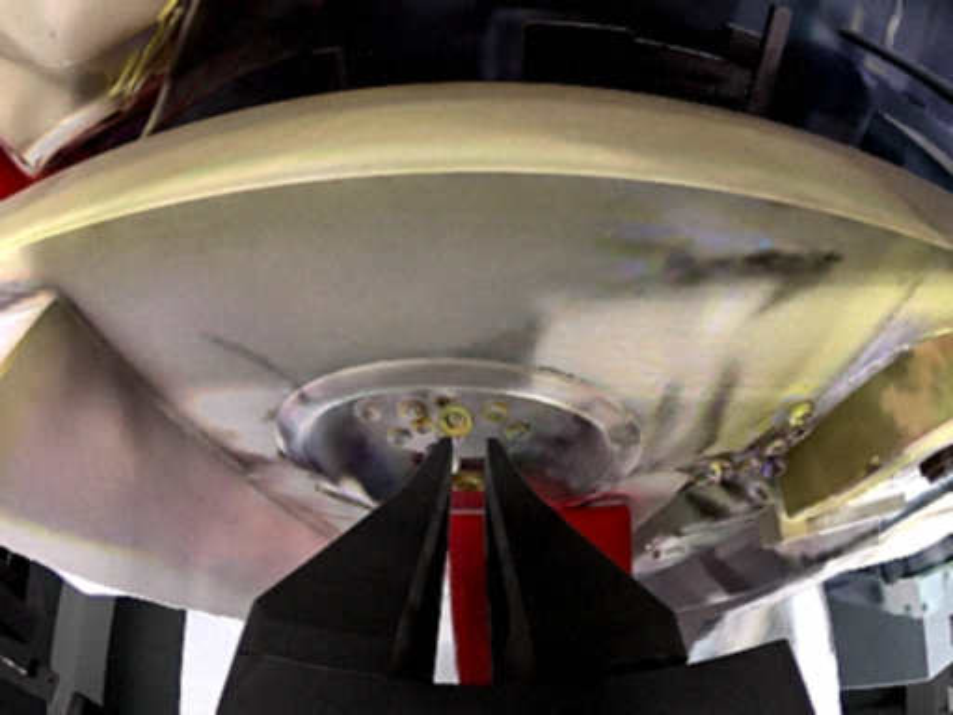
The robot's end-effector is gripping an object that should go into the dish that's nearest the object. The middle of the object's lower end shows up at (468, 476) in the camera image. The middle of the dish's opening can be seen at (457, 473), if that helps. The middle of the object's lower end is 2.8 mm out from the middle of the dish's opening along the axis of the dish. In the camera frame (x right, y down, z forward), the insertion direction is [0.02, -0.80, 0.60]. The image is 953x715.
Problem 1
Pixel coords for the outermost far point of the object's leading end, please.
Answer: (468, 482)

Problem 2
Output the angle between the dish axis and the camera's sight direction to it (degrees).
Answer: 68.5

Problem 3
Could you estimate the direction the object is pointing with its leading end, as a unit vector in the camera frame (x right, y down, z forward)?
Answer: [0.02, -0.81, 0.59]

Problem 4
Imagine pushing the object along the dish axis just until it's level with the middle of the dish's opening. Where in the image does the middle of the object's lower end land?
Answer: (469, 467)

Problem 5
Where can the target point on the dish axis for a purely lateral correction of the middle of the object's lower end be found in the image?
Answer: (456, 481)

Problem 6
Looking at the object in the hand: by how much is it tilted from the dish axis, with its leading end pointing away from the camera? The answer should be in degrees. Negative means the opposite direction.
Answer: -0.9

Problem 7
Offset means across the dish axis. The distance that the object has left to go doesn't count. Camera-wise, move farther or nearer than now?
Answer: Farther

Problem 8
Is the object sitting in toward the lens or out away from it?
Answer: in

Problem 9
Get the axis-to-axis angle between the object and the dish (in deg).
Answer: 0.9
